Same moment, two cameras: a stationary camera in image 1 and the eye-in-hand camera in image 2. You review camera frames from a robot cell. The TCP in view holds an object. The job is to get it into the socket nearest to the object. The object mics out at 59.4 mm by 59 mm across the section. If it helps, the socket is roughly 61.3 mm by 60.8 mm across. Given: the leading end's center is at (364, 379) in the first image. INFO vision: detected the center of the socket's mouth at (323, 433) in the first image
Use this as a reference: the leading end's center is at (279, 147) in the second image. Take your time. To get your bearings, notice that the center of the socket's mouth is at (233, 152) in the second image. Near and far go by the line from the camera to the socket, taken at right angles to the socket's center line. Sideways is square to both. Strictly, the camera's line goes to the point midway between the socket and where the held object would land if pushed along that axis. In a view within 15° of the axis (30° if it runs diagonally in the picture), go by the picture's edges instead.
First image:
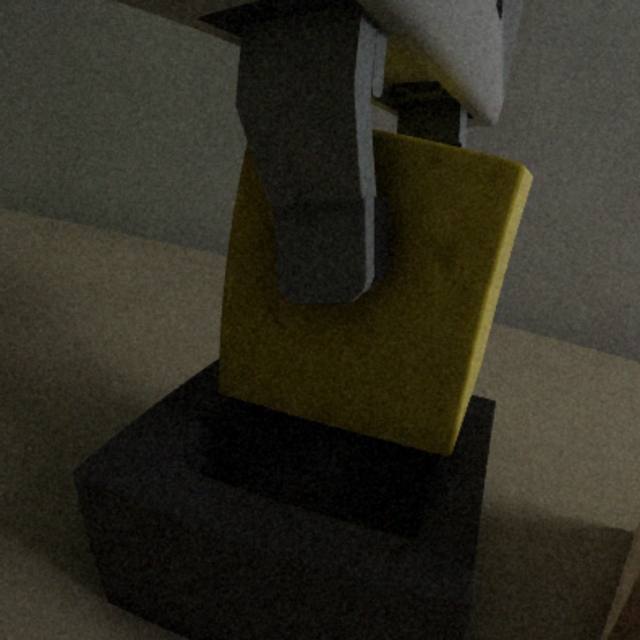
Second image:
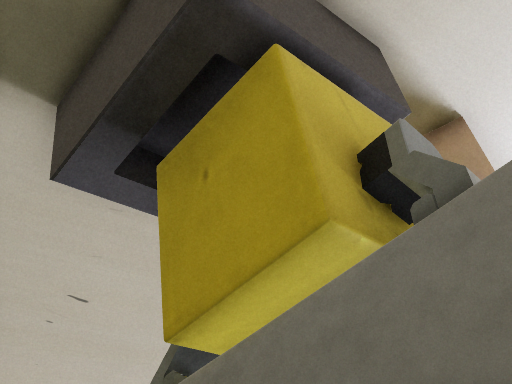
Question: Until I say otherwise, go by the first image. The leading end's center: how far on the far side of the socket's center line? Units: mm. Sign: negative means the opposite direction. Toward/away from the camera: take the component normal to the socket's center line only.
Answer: 14.9
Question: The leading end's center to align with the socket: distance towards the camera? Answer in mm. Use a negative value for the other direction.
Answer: 14.9
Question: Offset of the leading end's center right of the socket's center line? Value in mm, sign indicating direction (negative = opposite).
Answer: 9.3
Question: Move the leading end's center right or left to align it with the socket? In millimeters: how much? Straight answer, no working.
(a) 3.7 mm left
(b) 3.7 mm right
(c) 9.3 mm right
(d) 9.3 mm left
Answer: d
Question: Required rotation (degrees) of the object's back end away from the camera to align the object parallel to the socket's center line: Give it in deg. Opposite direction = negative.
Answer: -0.7
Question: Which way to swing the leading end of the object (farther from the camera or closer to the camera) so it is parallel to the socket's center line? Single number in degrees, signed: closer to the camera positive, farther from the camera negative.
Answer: -0.7
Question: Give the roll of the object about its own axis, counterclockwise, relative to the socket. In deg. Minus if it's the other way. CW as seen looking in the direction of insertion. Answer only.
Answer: -1.4
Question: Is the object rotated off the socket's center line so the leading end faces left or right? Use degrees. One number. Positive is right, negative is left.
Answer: 1.2
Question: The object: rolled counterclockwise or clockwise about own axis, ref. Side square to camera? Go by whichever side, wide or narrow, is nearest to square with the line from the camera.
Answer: clockwise
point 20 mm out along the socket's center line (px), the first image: (331, 360)
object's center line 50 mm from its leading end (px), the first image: (401, 194)
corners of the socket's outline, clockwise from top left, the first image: (160, 459), (270, 363), (452, 413), (415, 539)
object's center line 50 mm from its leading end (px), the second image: (311, 273)
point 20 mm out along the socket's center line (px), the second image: (241, 195)
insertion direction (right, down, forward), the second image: [-0.16, -0.76, 0.63]
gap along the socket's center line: 9.5 mm
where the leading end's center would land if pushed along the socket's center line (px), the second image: (274, 128)
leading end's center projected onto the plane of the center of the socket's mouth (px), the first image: (360, 410)
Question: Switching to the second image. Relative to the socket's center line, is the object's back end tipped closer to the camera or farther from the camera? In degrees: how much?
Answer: closer, 1.3°
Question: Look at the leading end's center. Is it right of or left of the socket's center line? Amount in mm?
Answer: right, 16.1 mm
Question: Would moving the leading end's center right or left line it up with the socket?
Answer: left
